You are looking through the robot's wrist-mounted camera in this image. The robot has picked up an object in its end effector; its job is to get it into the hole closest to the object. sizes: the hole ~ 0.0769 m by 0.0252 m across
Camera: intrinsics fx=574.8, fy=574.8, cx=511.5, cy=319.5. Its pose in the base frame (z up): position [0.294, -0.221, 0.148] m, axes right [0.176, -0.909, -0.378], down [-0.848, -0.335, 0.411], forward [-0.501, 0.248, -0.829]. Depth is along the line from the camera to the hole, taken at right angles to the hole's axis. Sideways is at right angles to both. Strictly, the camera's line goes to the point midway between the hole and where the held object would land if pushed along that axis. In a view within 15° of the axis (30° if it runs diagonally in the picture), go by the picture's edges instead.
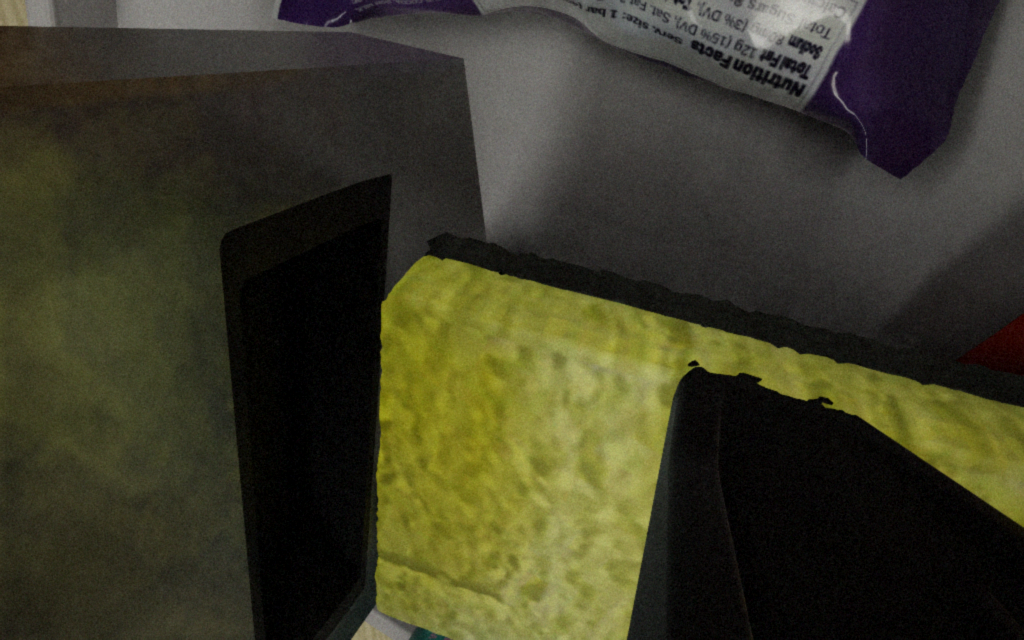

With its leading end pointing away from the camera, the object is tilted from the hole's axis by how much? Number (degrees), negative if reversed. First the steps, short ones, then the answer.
If it were straight, the object would be seen about 69° from end-on
It's seen about 74° from end-on
Its back end leans 74 - 69 = 5° away from the camera, so its leading end points toward the camera
Answer: -5
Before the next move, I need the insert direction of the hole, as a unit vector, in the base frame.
[-0.01, 1.00, 0.00]
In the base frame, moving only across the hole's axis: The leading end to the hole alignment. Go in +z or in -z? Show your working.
Move down in the image ≈ 9.9 mm, along [-0.64, -0.01, 0.76]
Move away from the camera ≈ -8.3 mm, along [-0.76, -0.01, -0.64]
z: 9.9 × 0.76 + -8.3 × -0.64 = 12.8 mm
Answer: +z
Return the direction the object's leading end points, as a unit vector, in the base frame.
[-0.02, 0.99, 0.13]
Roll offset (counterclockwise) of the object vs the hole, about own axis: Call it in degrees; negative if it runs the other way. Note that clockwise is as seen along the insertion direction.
4
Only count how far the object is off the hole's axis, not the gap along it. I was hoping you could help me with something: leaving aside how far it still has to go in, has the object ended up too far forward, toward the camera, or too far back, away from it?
back
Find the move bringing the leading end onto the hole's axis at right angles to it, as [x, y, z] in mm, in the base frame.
[0.0, 0.0, 12.9]
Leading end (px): (393, 440)
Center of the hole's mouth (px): (320, 479)
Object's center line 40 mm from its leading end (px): (630, 514)
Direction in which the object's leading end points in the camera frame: [-0.95, -0.26, 0.15]
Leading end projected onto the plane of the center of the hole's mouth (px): (370, 430)
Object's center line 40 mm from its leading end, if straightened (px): (624, 541)
